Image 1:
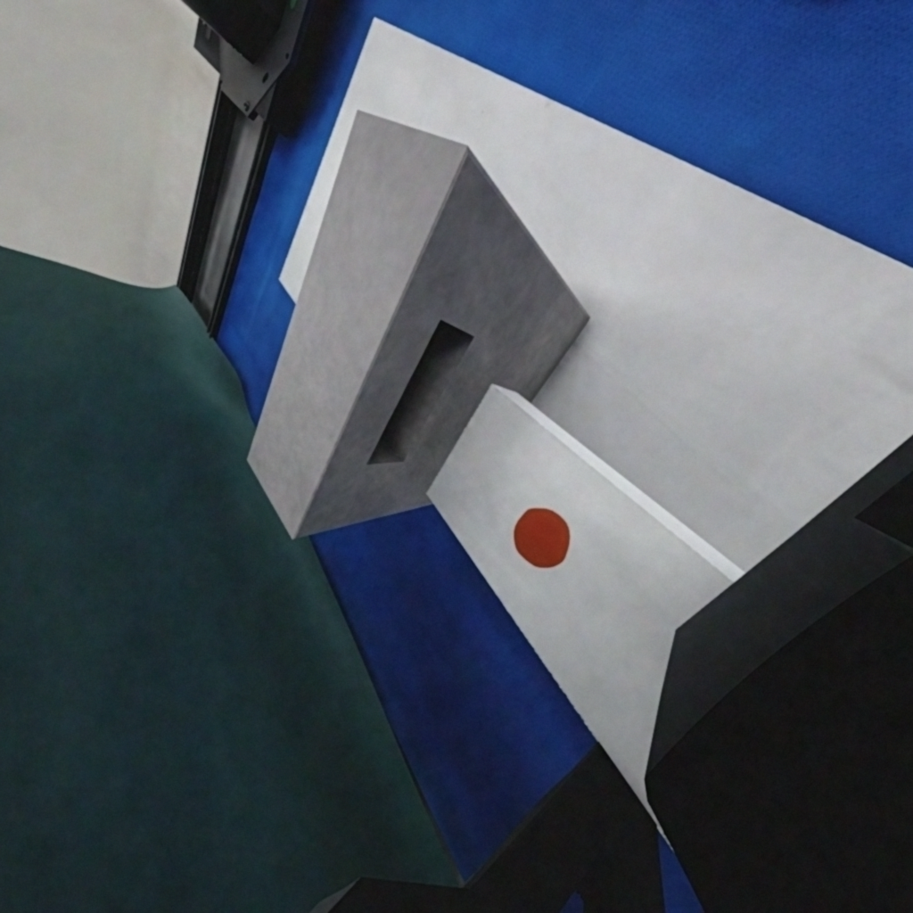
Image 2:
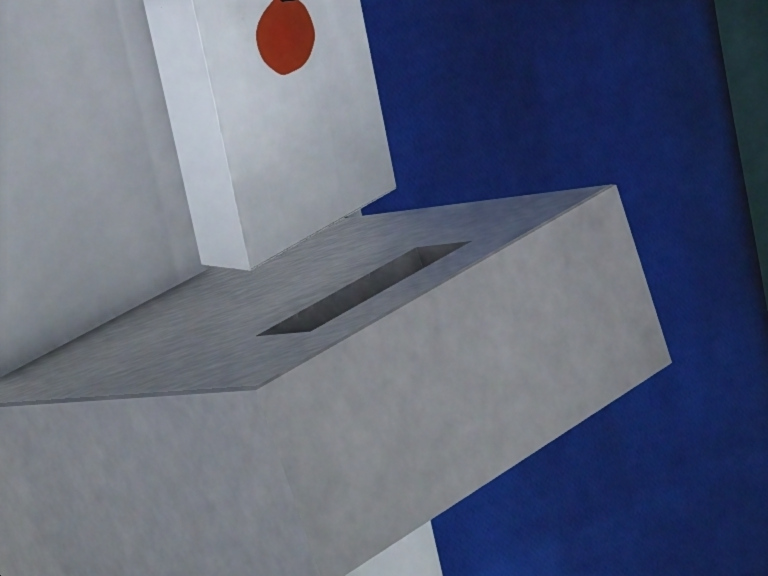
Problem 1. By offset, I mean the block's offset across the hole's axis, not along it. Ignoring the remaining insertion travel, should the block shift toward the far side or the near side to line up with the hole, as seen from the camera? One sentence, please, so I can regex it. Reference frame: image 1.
It should shift toward the near side.
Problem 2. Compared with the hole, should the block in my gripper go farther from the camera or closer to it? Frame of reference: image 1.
It should go closer to the camera.
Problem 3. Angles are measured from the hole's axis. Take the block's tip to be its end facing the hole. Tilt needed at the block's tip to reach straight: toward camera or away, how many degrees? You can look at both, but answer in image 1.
Toward, 10.1°
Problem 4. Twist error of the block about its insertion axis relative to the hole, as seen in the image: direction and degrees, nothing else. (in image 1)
counterclockwise 1.5°
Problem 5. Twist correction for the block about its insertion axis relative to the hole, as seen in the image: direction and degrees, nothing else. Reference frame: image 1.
clockwise 1.5°
